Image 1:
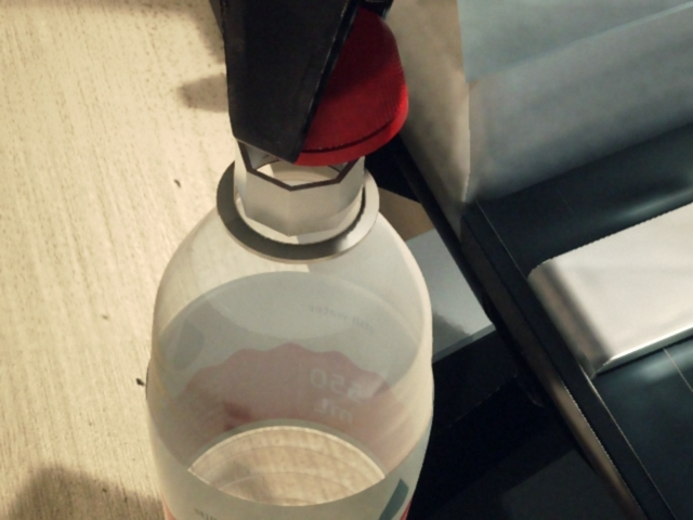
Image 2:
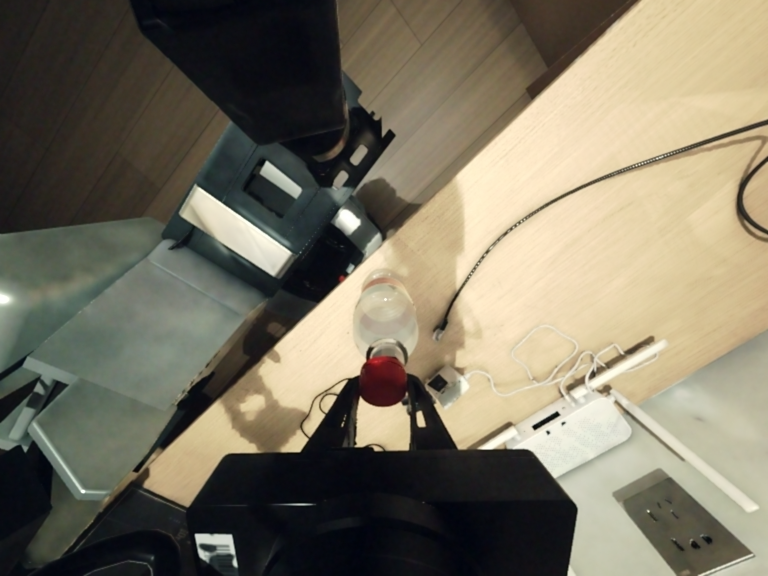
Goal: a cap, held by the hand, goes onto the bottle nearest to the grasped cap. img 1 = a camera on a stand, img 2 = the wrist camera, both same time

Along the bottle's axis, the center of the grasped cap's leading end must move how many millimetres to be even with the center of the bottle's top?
7 mm
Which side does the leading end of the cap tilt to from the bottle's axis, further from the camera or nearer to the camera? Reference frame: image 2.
Nearer
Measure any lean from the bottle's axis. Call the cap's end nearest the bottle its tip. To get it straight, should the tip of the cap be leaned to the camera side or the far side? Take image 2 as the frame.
Lean it 13° to the far side.
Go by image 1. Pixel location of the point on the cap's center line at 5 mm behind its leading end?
(325, 94)
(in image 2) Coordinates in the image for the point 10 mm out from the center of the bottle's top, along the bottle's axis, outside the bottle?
(388, 380)
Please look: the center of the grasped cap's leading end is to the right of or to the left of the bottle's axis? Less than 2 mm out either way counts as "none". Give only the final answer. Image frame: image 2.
Left
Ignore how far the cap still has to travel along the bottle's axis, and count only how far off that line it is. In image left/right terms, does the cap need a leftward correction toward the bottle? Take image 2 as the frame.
No
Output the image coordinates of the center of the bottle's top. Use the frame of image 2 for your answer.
(387, 370)
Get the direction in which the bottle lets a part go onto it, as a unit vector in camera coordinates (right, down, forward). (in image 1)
[-0.04, 0.64, 0.77]
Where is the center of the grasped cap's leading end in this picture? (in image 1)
(329, 114)
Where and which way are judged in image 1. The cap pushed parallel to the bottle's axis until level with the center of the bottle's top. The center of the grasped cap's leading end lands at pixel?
(328, 140)
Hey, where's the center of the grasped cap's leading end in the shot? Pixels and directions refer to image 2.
(382, 372)
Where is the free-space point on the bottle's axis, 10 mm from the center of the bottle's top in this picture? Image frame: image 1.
(300, 107)
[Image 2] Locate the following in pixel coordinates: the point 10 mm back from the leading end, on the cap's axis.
(382, 385)
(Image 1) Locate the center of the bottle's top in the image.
(299, 143)
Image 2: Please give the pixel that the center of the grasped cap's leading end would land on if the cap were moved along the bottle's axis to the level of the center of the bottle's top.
(382, 365)
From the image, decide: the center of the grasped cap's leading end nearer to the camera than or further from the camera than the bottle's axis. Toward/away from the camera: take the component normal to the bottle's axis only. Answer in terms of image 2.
Nearer
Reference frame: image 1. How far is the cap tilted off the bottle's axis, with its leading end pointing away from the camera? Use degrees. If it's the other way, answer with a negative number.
-6
